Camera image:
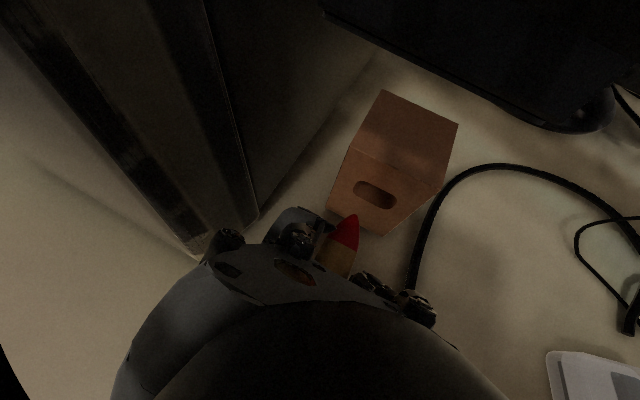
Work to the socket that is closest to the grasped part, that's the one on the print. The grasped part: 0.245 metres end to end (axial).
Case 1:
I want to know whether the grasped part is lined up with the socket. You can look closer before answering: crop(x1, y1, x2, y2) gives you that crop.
crop(300, 130, 450, 280)
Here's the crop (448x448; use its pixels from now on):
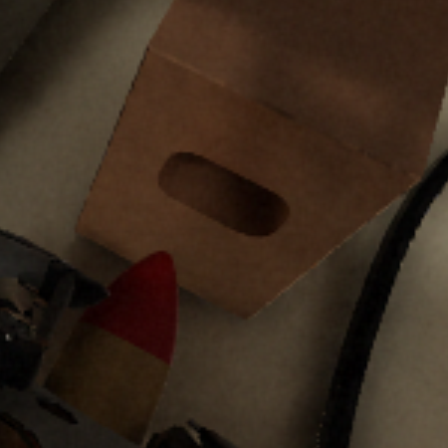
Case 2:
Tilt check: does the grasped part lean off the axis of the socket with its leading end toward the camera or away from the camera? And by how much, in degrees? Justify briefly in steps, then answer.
If it were straight, the grasped part would be seen about 61° from end-on
It's seen about 67° from end-on
Its back end leans 67 - 61 = 6° away from the camera, so its leading end points toward the camera
So: 6° toward
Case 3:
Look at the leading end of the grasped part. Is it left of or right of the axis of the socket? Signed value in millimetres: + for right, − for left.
-6.3
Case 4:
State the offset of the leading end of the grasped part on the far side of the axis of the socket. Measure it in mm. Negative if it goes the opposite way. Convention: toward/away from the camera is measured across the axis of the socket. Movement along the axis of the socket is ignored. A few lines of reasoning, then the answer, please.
Leading end at (165,253), socket at (221,196)
Gap along the axis ≈ 12.4 mm
Pushed straight in, it lands at (183,213)
Its miss has a component of 30.3 px away from the camera
Scale that way ≈ 2.36 px/mm
Offset = 30.3 / 2.36 = 12.8 mm
So: 12.8
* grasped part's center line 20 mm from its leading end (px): (130,328)
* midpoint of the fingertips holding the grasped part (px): (82,418)
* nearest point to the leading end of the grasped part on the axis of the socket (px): (202,239)
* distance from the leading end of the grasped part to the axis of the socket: 14.3 mm
